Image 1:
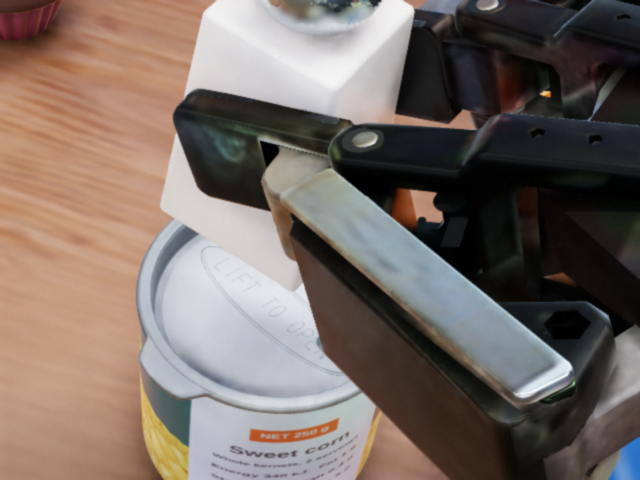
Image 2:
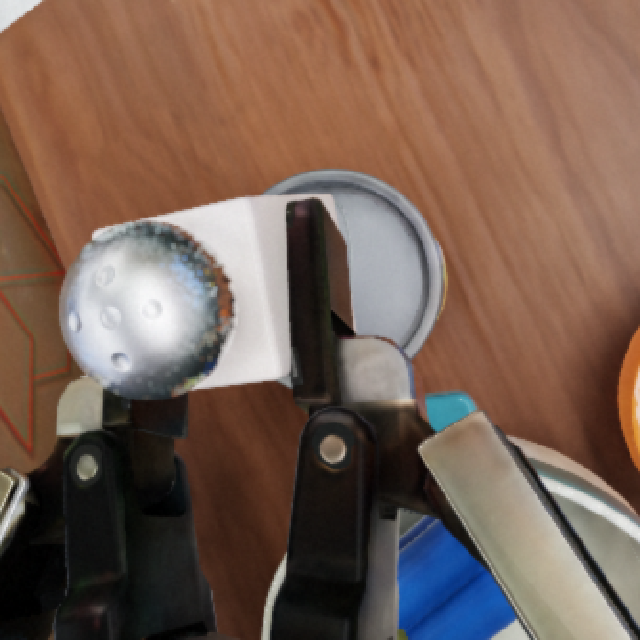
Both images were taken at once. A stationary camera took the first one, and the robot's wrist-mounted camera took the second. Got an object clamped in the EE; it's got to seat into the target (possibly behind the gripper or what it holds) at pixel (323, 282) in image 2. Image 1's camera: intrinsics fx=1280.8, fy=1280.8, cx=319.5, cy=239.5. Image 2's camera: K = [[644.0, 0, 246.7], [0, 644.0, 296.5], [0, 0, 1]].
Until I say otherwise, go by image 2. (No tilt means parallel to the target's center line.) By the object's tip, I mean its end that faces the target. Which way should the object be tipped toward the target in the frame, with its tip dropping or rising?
dropping
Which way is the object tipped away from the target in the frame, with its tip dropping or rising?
rising
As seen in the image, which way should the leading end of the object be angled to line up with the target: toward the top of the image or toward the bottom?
bottom
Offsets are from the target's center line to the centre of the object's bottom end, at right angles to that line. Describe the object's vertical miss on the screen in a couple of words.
Too far up
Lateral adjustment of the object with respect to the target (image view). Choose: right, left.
Right
